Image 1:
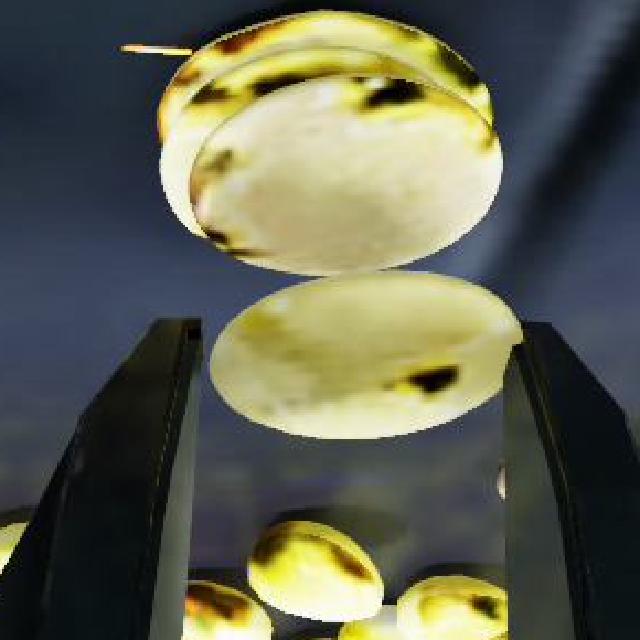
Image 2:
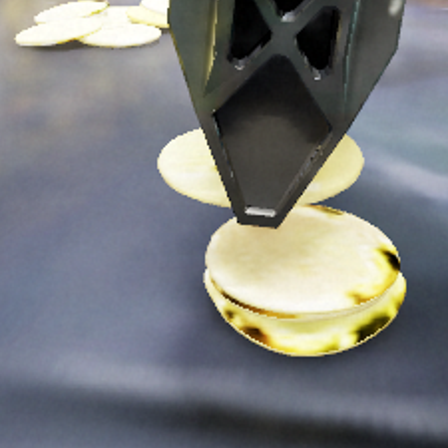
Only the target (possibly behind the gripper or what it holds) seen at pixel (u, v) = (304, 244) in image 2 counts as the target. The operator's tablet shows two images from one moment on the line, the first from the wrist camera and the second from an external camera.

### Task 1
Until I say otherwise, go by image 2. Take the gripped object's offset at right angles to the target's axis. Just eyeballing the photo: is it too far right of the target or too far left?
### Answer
It's too far left.
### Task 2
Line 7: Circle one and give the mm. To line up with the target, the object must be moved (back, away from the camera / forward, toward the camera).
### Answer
Back, away from the camera, 1.2 mm
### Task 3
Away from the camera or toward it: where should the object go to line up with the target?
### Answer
Away from it
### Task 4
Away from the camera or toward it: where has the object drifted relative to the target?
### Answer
Toward it
